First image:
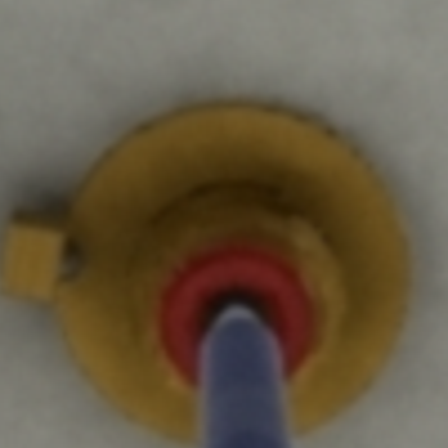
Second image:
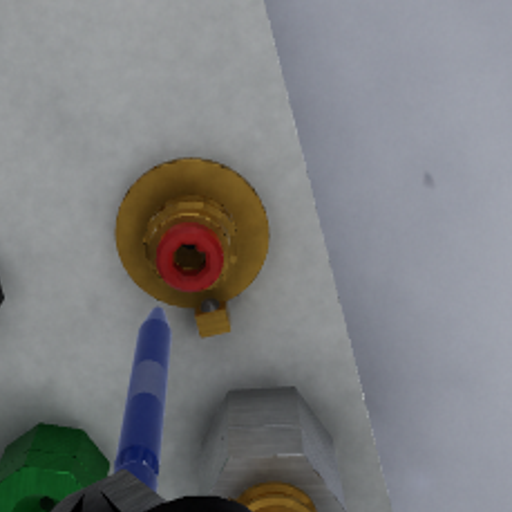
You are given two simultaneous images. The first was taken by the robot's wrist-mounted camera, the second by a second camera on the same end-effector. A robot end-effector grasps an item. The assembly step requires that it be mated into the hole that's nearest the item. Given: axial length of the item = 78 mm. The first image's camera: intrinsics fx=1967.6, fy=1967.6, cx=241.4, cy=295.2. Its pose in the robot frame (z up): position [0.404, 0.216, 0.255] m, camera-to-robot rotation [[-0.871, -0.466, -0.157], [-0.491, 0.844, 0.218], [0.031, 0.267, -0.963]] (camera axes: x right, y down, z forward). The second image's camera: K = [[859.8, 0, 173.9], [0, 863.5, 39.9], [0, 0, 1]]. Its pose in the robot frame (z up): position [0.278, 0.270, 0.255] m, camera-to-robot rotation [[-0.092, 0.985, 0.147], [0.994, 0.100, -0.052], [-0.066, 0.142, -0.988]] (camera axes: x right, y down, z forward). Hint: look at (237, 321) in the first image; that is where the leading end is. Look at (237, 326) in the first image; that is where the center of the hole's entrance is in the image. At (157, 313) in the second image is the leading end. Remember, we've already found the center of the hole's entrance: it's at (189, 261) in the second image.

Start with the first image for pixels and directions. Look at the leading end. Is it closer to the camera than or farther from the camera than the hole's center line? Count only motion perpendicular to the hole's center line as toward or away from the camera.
Closer
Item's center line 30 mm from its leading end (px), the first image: (245, 425)
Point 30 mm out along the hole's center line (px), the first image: (246, 411)
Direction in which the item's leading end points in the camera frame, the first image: [-0.02, -0.29, 0.96]
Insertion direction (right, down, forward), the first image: [-0.03, -0.27, 0.96]
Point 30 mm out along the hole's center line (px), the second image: (182, 313)
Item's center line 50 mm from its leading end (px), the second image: (140, 439)
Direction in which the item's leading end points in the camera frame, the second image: [0.04, -0.14, 0.99]
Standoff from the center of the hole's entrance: 22.8 mm
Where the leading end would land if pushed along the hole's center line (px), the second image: (165, 273)
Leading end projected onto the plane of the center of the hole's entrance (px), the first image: (231, 265)
